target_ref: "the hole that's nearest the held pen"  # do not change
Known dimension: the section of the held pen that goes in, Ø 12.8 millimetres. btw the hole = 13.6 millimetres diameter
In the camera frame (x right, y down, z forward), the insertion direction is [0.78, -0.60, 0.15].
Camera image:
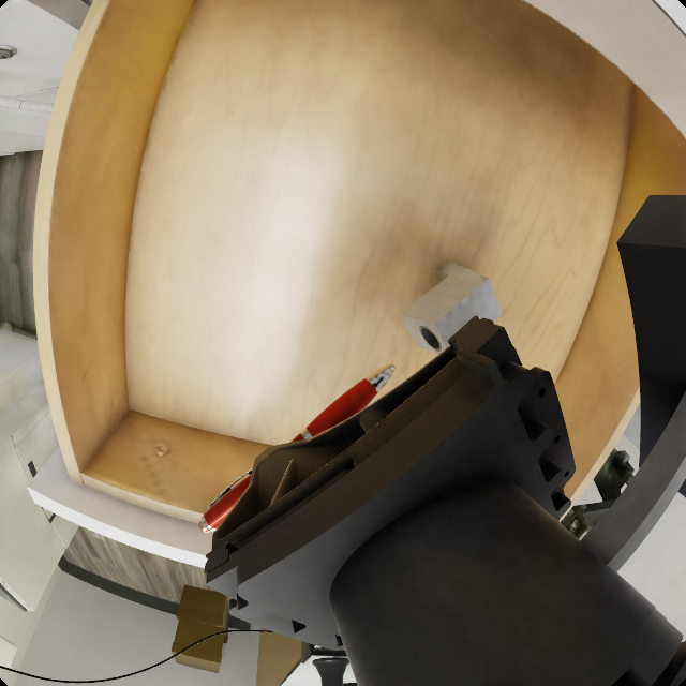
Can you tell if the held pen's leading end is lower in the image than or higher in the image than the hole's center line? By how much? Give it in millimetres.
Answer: Higher, 2 mm
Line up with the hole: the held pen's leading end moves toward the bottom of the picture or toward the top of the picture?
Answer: Down
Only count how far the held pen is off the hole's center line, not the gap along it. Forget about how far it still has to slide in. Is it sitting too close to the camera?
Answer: No
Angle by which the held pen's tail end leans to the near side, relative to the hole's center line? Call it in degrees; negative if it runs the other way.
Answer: -1.5
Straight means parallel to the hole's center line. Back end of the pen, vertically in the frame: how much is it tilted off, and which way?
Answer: 3.0°, down
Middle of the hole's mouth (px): [430, 338]
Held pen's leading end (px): [393, 365]
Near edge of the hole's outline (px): [434, 335]
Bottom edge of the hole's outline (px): [438, 348]
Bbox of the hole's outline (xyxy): [421, 327, 439, 349]
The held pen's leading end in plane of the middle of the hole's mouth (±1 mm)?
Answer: No
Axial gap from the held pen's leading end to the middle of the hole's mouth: 23 mm
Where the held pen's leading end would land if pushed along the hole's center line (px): [426, 337]
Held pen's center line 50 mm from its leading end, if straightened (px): [314, 427]
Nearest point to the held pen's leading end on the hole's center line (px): [396, 366]
